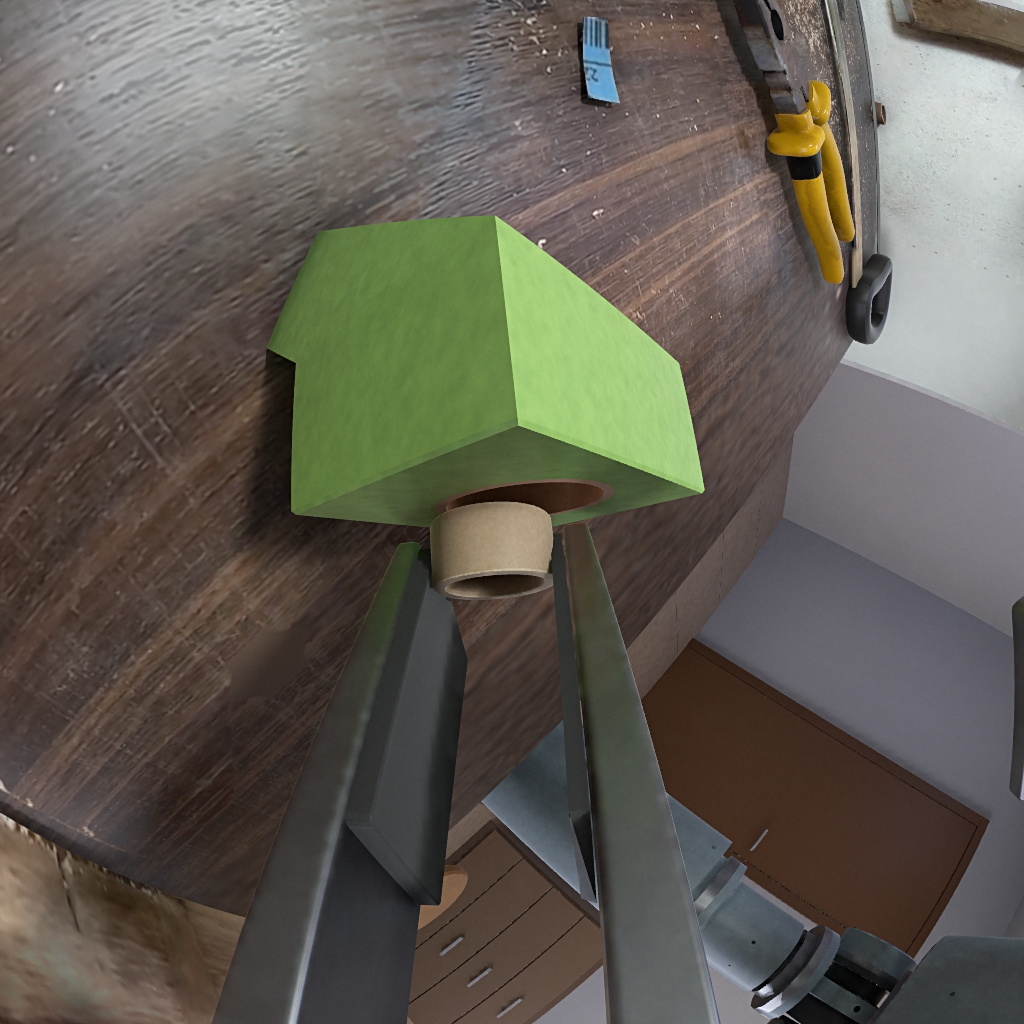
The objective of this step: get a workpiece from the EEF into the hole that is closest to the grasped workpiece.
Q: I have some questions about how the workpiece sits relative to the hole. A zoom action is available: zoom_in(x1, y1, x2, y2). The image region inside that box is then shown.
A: zoom_in(240, 280, 670, 710)
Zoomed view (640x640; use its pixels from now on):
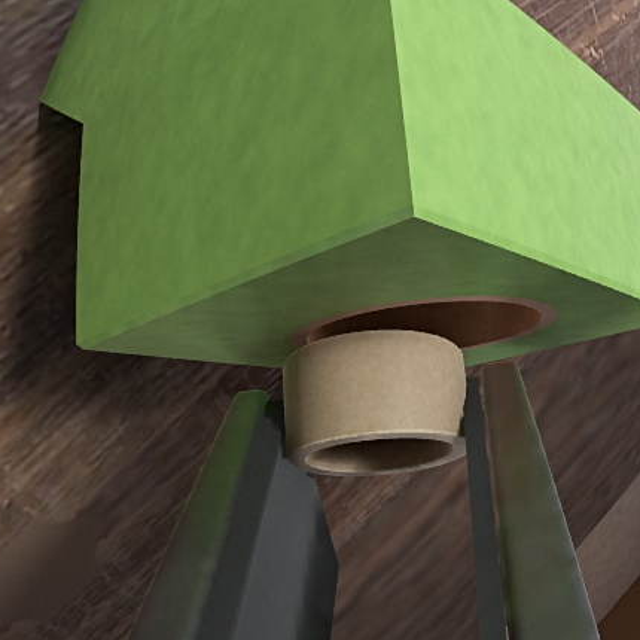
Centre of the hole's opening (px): [424, 331]
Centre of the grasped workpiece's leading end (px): [372, 363]
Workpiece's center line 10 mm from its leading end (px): [379, 448]
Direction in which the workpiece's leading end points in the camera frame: [-0.09, -0.93, 0.35]
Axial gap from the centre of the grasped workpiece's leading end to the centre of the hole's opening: 2.2 mm
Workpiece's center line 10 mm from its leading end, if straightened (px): [380, 450]
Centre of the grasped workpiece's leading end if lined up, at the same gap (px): [426, 351]
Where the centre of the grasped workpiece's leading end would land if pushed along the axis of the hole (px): [371, 344]

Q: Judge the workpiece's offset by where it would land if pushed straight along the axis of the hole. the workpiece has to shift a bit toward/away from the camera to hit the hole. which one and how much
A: toward, 3.9 mm

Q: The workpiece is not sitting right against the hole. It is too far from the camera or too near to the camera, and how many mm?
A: Too far from the camera, by 3.9 mm.

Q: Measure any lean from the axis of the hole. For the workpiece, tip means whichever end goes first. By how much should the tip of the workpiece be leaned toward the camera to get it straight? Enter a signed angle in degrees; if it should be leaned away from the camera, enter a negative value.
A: 10°

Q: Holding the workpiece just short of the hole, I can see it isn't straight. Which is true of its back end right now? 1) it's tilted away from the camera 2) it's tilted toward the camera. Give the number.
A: 2
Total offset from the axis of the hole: 7.2 mm
